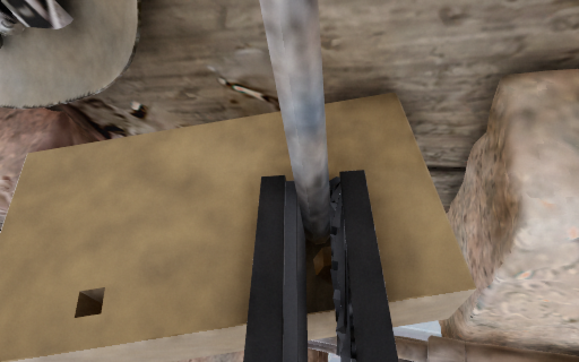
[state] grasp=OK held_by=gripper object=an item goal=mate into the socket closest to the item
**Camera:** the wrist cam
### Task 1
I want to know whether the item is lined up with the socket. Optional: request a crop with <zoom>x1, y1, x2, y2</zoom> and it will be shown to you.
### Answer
<zoom>240, 180, 370, 310</zoom>
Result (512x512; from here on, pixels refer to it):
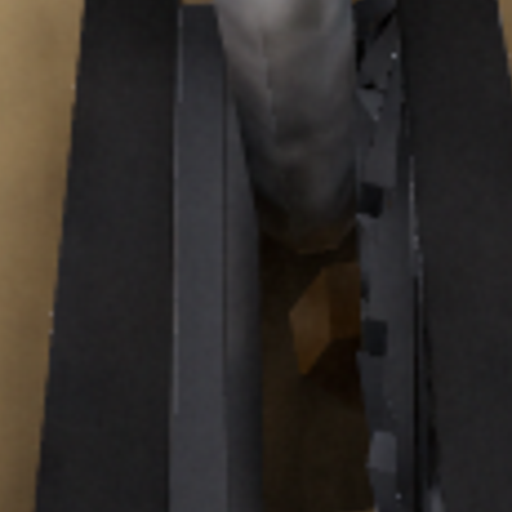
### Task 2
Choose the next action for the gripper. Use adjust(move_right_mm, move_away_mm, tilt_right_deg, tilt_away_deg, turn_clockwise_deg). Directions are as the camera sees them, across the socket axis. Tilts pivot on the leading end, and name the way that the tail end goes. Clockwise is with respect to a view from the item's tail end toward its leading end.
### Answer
adjust(4.1, -8.7, 1, -1, 0)
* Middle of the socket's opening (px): (368, 330)
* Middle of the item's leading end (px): (309, 209)
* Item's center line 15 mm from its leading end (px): (297, 116)
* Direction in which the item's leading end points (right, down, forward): [0.12, 0.56, 0.82]
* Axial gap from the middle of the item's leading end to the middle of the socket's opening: 0.005 m
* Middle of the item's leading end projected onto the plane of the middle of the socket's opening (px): (311, 233)
